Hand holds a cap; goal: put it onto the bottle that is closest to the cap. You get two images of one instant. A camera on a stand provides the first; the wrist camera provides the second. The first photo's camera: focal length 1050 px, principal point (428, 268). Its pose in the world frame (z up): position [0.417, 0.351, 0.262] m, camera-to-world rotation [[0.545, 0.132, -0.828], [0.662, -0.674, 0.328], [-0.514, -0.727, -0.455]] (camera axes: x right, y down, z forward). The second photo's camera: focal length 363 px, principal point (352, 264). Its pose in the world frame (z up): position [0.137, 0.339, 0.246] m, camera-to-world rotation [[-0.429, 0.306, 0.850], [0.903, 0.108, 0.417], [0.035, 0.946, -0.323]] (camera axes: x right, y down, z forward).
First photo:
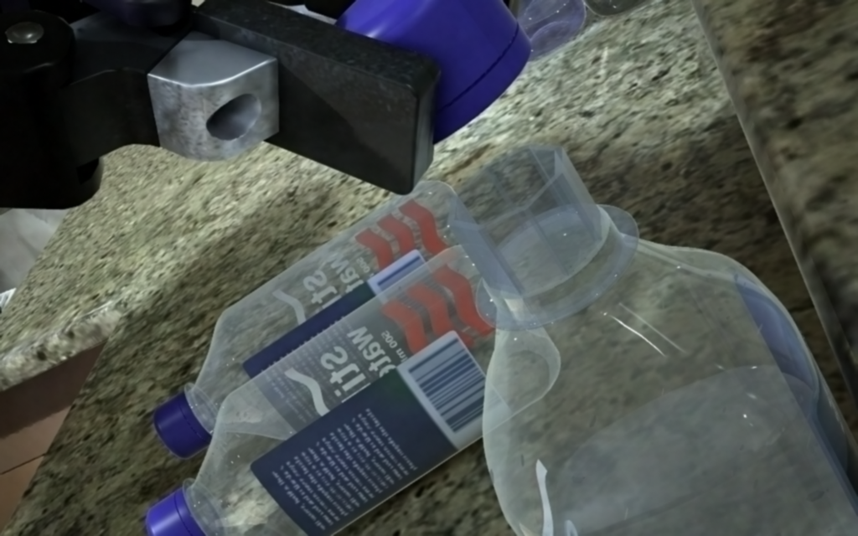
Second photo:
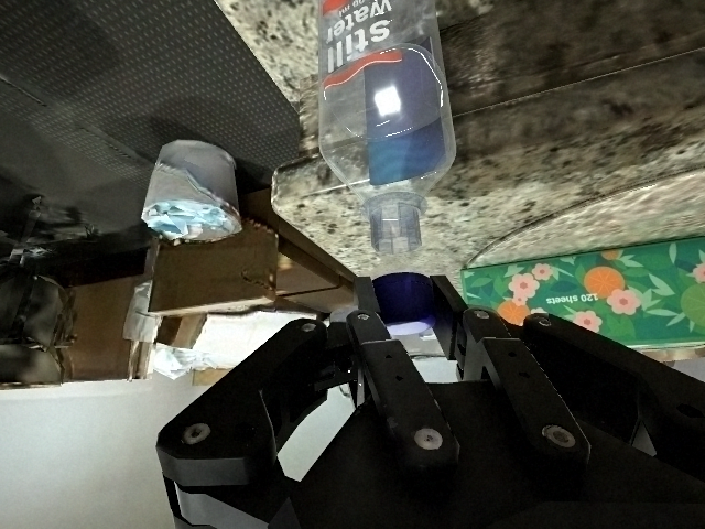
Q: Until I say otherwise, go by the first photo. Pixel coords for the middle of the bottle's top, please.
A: (504, 185)

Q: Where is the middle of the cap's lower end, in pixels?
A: (458, 95)

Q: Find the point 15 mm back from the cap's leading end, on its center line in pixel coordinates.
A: (403, 23)

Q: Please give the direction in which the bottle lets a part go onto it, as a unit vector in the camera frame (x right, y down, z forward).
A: [0.51, 0.73, 0.45]

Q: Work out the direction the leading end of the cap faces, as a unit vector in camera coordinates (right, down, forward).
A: [0.60, 0.70, 0.39]

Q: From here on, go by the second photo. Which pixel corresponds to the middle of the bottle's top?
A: (396, 245)

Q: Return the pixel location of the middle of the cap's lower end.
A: (399, 284)

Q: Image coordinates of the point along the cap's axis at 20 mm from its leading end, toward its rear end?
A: (403, 327)

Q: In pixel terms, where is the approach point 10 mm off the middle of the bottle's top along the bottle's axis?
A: (398, 265)

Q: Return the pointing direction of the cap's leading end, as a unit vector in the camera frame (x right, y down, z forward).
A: [-0.03, -0.91, 0.42]

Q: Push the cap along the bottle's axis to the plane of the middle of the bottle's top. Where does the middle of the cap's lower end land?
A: (396, 247)

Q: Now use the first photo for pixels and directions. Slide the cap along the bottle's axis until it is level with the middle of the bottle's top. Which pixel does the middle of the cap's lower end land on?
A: (513, 182)

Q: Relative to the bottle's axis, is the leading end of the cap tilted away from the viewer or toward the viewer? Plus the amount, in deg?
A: toward, 3.2°

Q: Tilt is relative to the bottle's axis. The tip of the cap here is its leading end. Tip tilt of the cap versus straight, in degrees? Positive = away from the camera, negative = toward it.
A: -3.2°

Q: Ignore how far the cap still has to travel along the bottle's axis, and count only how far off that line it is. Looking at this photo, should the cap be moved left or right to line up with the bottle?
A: It should be moved left.

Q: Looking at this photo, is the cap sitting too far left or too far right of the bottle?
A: It's sitting too far right.

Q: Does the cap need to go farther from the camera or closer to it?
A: Farther from the camera, by 1 mm.

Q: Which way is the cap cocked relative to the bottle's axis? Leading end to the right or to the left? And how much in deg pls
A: right, 5.2°

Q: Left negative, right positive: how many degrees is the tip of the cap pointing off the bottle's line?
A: 5.2°

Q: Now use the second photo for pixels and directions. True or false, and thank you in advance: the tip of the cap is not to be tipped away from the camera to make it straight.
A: True

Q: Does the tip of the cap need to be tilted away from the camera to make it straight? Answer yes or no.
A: no
